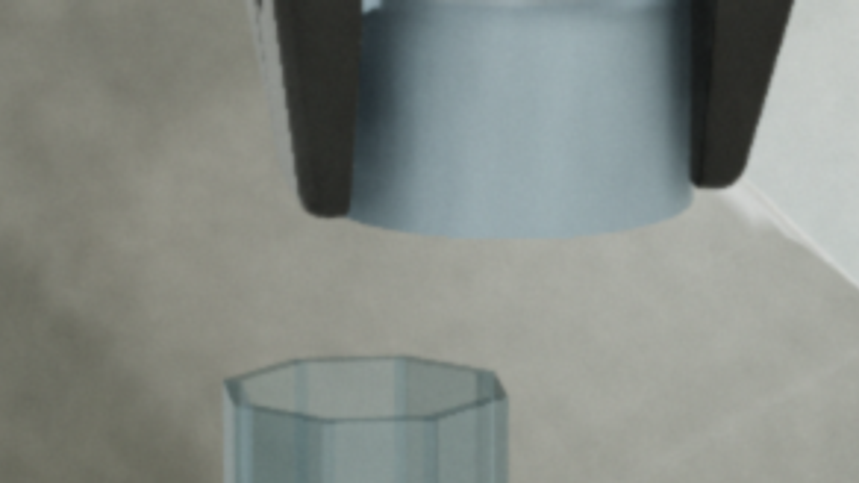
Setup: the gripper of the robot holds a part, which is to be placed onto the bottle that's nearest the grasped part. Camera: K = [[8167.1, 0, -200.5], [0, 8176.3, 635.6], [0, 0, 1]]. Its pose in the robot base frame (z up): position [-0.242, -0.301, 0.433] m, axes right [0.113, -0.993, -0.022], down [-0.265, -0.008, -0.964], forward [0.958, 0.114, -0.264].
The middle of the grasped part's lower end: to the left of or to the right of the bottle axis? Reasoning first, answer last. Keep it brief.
Lower end at (506, 196), bottle at (364, 388)
Gap along the axis ≈ 15.2 mm
Pushed straight on, it lands at (505, 389)
Its miss has a component of 141.3 px right
Scale that way ≈ 13.0 px/mm
Offset = 141.3 / 13.0 = 10.9 mm
Final answer: right
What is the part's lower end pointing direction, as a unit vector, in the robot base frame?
[0.01, 0.01, -1.00]
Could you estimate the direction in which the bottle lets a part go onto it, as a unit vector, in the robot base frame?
[0.00, 0.00, -1.00]
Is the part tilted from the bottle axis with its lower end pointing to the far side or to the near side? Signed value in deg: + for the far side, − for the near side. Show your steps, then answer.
Lower end at (506, 196)
10 mm back along its center line: (507, 68)
If it were straight, that would be at (506, 68)
The difference has a component of 0.3 px to the near side
At about 2.61 px/mm, that's 0.3 / 2.61 = 0.1 mm
Its top leans asin(0.1 / 10) = 1° that way, so its lower end points to the far side
Final answer: 1
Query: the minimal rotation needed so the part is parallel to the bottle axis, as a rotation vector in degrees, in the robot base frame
[-1, 1, 0]
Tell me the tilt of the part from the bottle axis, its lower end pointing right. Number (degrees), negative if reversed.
0
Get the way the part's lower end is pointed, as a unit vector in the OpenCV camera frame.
[0.01, 0.96, 0.28]
